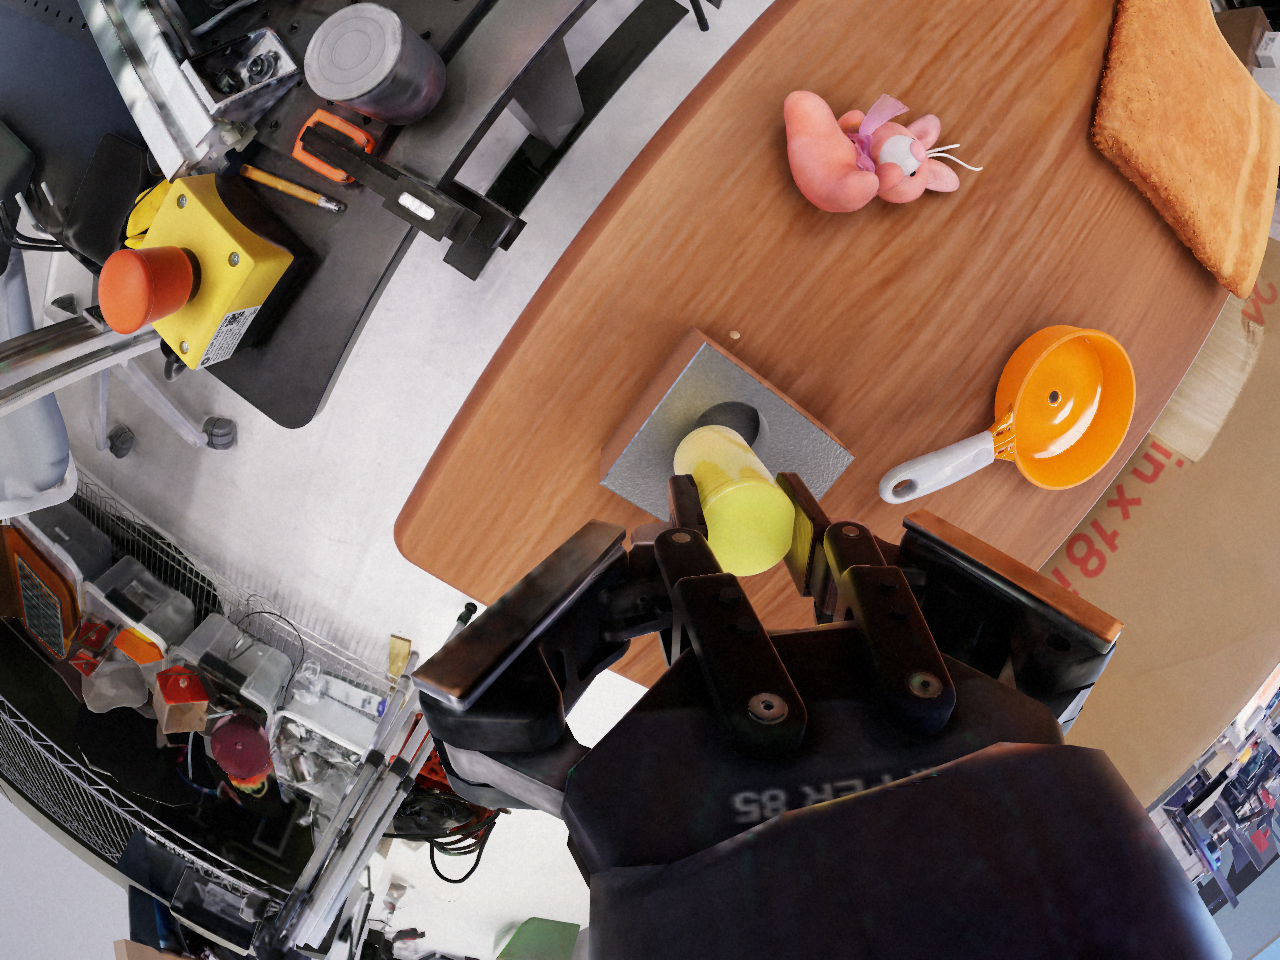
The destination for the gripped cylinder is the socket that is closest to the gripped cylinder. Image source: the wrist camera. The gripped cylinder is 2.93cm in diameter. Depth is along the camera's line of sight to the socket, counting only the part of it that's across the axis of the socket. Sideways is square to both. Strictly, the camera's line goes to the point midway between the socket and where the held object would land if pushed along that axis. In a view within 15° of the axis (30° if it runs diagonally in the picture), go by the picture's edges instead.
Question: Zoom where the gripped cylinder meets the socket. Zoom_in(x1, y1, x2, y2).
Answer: zoom_in(580, 290, 880, 590)
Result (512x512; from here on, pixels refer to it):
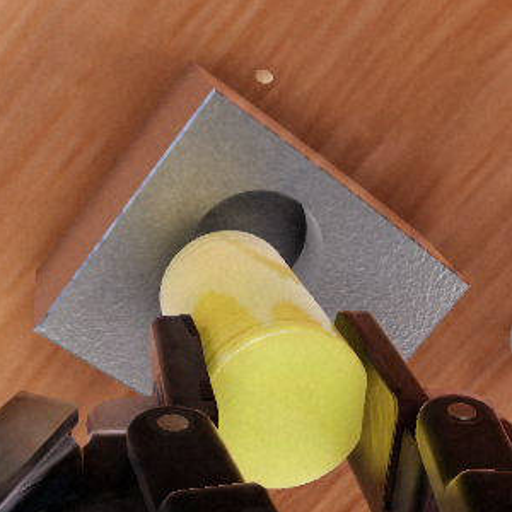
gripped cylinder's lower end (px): (225, 294)
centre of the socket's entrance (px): (256, 257)
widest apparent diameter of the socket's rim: 140 px
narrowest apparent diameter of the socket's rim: 127 px
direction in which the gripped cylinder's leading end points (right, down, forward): [-0.04, -0.35, 0.94]
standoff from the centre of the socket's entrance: 0.008 m
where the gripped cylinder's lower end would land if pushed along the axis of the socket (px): (220, 280)

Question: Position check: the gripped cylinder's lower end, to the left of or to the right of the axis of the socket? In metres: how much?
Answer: 0.010 m left

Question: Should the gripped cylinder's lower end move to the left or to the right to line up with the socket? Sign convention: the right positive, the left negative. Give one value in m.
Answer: 0.010

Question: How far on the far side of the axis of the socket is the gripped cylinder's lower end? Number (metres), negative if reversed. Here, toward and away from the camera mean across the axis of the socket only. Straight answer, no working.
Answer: 0.001

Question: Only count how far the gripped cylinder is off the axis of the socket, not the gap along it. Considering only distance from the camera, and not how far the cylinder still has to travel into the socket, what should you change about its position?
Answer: Move it closer to the camera

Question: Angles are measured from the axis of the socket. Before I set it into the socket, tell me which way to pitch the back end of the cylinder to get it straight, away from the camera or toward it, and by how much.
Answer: Away from the camera by 4°

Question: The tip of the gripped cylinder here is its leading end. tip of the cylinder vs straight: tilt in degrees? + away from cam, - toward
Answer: +4°
